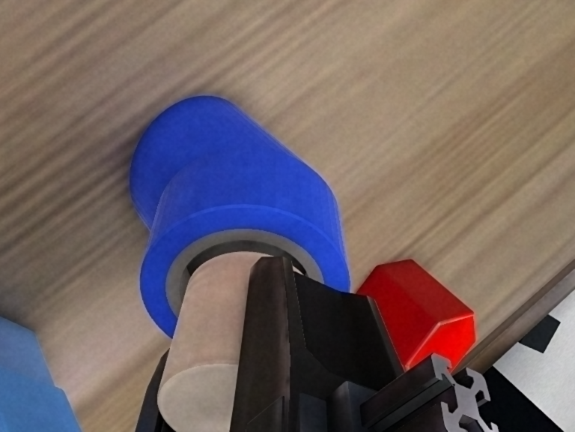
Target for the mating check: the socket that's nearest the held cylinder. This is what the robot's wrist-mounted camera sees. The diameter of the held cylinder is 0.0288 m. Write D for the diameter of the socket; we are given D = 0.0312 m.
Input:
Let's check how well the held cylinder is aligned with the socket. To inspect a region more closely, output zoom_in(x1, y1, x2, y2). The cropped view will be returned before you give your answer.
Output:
zoom_in(140, 110, 400, 370)
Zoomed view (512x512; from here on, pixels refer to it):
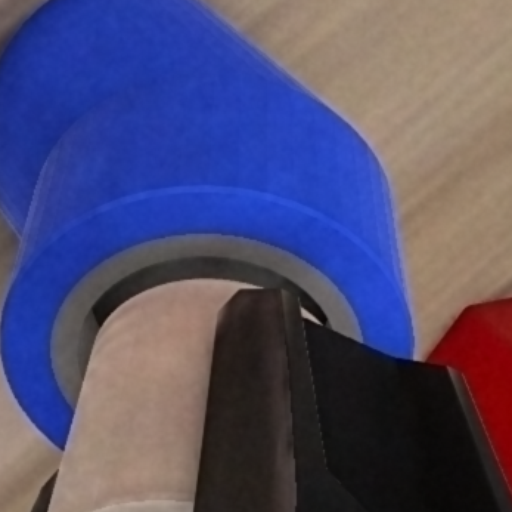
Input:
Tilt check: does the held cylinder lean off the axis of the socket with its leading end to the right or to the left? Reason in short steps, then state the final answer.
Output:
Leading end at (219, 370)
10 mm back along its center line: (208, 438)
If it were straight, that would be at (217, 434)
The difference has a component of 8.2 px to the left
At about 9.41 px/mm, that's 8.2 / 9.41 = 0.9 mm
Its tail end leans asin(0.9 / 10) = 5° that way, so its leading end points to the right
=> Right
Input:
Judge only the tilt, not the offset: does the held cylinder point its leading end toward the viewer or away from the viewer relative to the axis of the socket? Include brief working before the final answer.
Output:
Leading end at (219, 370)
10 mm back along its center line: (208, 438)
If it were straight, that would be at (217, 434)
The difference has a component of 4.6 px away from the viewer
At about 6.69 px/mm, that's 4.6 / 6.69 = 0.7 mm
Its tail end leans asin(0.7 / 10) = 4° that way, so its leading end points toward the viewer
=> Toward
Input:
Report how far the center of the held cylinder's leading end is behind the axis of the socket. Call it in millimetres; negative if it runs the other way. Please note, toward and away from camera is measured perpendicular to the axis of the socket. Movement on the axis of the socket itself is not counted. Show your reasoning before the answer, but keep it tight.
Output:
Leading end at (219, 370), socket at (207, 359)
Gap along the axis ≈ 7.4 mm
Pushed straight in, it lands at (221, 327)
Its miss has a component of 33.2 px toward the viewer
Scale that way ≈ 6.35 px/mm
Offset = 33.2 / 6.35 = 5.2 mm
=> -5.2
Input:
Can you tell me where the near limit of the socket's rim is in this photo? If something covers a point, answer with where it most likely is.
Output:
(212, 256)
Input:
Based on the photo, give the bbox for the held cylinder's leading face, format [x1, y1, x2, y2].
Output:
[93, 274, 347, 454]
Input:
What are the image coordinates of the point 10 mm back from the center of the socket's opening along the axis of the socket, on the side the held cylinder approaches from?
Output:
(204, 419)
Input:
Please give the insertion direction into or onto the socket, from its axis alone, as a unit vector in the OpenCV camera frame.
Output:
[-0.02, -0.58, 0.82]
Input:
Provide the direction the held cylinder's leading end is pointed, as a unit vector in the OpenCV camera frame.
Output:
[0.07, -0.63, 0.78]
